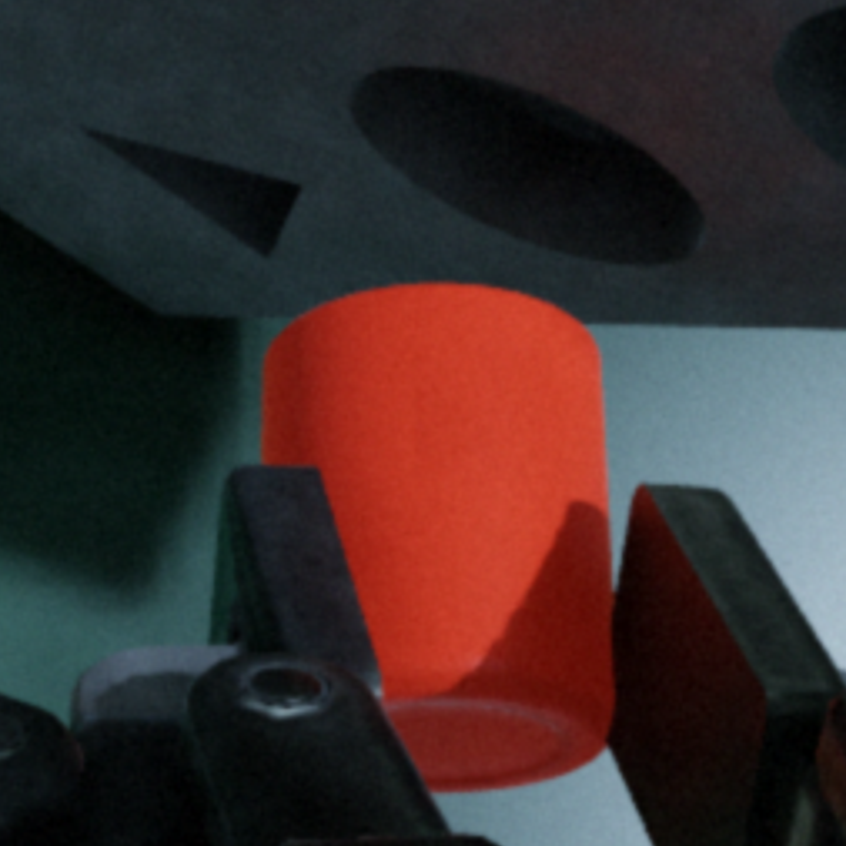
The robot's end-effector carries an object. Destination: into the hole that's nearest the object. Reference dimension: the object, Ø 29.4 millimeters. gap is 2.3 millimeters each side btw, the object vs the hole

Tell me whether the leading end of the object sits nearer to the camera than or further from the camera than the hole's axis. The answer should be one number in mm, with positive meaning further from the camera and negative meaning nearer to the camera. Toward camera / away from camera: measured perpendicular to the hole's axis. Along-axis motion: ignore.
1
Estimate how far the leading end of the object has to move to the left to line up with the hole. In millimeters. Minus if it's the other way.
-1
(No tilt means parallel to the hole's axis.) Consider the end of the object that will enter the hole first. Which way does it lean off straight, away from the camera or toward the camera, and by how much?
Away from the camera, 14°
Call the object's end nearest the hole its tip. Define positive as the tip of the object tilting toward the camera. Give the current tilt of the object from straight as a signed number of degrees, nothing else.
-14
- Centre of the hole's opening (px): (523, 170)
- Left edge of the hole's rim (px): (349, 95)
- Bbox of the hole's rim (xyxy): [349, 67, 705, 265]
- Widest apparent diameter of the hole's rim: 383 px
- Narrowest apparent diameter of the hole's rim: 140 px
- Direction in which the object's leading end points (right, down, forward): [0.04, -0.89, 0.45]
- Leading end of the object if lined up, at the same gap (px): (436, 363)
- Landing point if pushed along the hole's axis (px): (517, 170)
